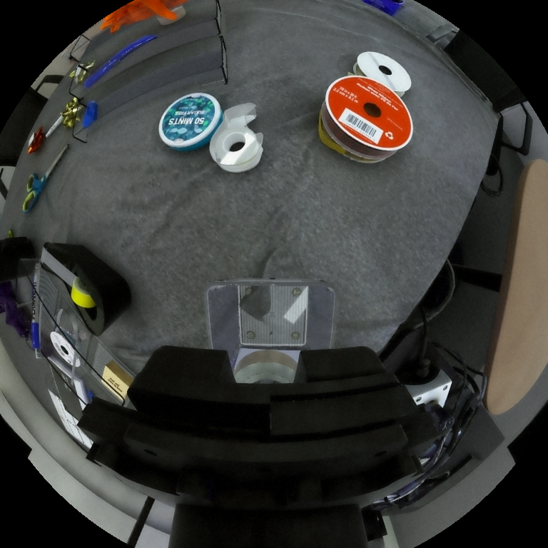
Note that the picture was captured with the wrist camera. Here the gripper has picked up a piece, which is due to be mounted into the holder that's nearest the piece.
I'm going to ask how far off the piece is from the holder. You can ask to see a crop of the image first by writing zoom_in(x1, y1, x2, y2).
zoom_in(150, 200, 430, 480)
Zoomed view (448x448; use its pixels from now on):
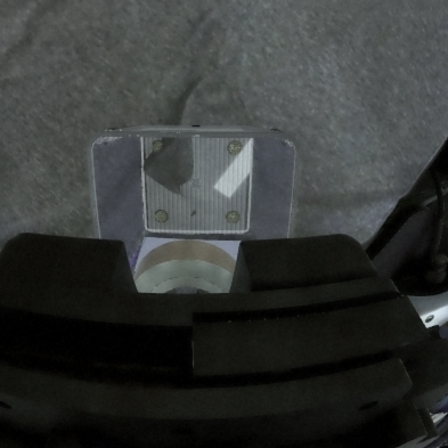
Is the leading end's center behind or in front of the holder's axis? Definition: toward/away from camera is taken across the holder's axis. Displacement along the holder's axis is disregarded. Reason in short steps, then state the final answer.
Leading end at [188, 285], holder at [192, 233]
Gap along the axis ≈ 9.8 mm
Pushed straight in, it lands at [189, 274]
Its miss has a component of 41.4 px away from the viewer
Scale that way ≈ 1.66 px/mm
Offset = 41.4 / 1.66 = 24.9 mm
So: behind
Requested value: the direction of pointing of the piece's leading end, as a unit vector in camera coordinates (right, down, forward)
[0.00, -0.14, 0.99]
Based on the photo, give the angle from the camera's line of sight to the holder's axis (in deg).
28°
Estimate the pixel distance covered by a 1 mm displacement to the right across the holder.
2.1
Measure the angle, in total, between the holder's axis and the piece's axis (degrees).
1°
